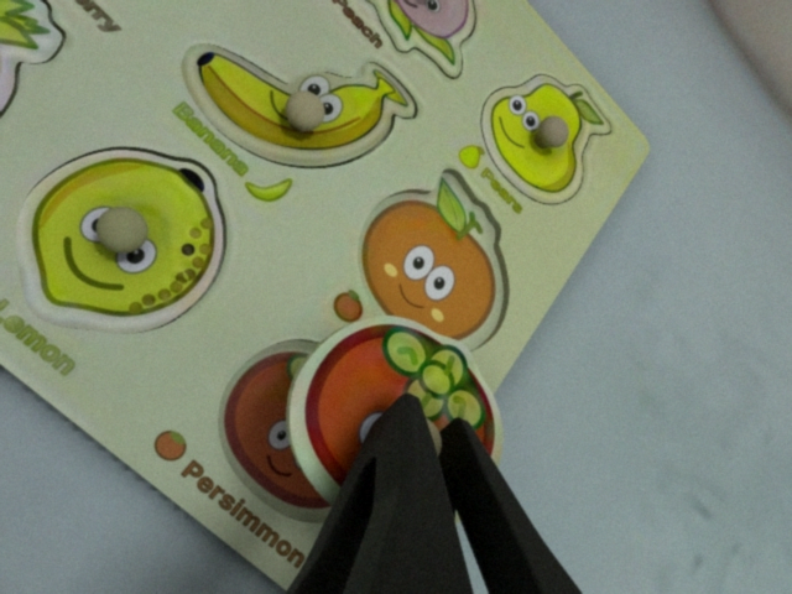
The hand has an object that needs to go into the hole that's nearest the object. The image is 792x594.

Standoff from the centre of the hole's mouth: 39.5 mm
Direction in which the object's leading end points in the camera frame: [-0.36, 0.08, 0.93]
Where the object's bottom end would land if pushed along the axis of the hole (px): [341, 423]
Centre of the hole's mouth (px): [313, 429]

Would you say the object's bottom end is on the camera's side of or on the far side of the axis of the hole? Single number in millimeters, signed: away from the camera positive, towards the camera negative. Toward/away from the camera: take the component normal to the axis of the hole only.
8.5

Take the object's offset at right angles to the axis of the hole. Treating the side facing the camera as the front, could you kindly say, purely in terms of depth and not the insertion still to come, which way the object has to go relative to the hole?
Toward the front
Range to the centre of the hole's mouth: 17.3 cm

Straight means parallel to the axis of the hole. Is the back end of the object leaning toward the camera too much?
Yes

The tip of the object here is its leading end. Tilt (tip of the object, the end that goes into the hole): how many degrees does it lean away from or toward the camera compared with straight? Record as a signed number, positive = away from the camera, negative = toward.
3°
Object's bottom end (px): [397, 423]
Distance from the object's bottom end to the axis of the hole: 8.6 mm
